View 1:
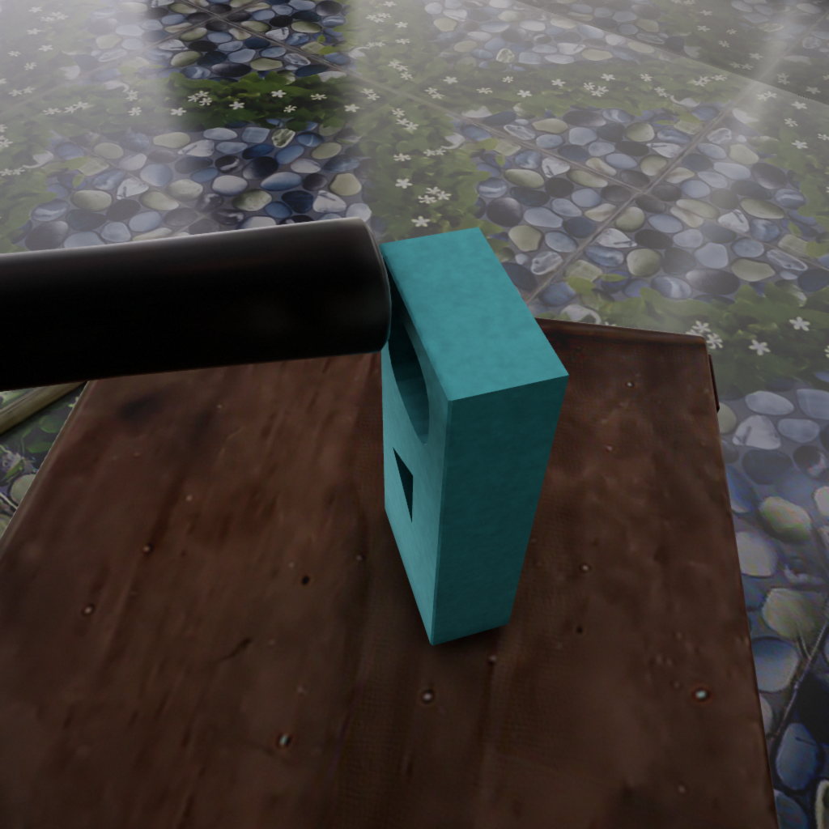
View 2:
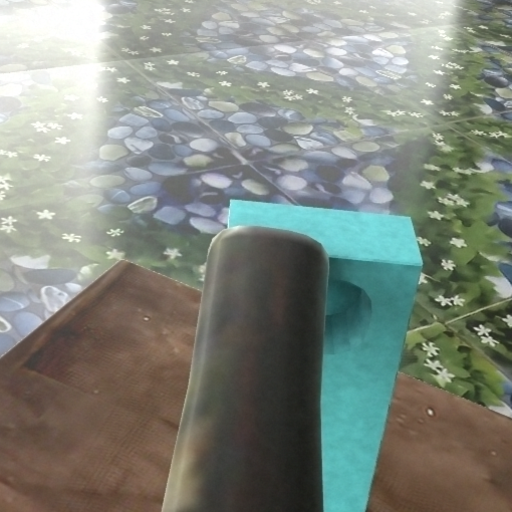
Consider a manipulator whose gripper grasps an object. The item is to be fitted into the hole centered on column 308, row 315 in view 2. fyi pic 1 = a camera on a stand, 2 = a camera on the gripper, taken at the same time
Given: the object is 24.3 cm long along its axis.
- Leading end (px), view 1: x=377, y=283
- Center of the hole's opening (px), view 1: x=406, y=373
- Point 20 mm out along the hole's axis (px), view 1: x=315, y=393
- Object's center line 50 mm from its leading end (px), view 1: x=126, y=309
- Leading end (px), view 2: x=267, y=264
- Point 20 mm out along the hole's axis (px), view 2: x=312, y=367
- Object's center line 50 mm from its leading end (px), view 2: x=254, y=396
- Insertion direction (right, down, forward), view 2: [0.03, -0.48, 0.88]
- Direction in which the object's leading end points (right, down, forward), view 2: [0.08, -0.43, 0.90]
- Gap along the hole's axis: 0.0028 m
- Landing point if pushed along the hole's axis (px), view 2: x=267, y=257
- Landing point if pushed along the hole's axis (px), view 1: x=390, y=280

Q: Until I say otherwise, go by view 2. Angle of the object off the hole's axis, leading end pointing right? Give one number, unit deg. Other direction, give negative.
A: 2.7

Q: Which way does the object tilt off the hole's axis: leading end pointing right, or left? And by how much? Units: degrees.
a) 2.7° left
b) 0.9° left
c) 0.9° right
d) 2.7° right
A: d

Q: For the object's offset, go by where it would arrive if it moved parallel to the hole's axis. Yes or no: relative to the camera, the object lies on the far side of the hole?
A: No

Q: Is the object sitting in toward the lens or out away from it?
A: in

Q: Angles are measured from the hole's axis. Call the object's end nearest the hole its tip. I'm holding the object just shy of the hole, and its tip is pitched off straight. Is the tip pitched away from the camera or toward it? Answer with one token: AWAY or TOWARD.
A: AWAY

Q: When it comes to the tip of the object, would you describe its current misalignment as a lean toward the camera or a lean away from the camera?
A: Away

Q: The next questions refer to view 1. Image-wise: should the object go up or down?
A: Down

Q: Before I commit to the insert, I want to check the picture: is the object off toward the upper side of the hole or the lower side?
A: It's off toward the upper side in the picture.
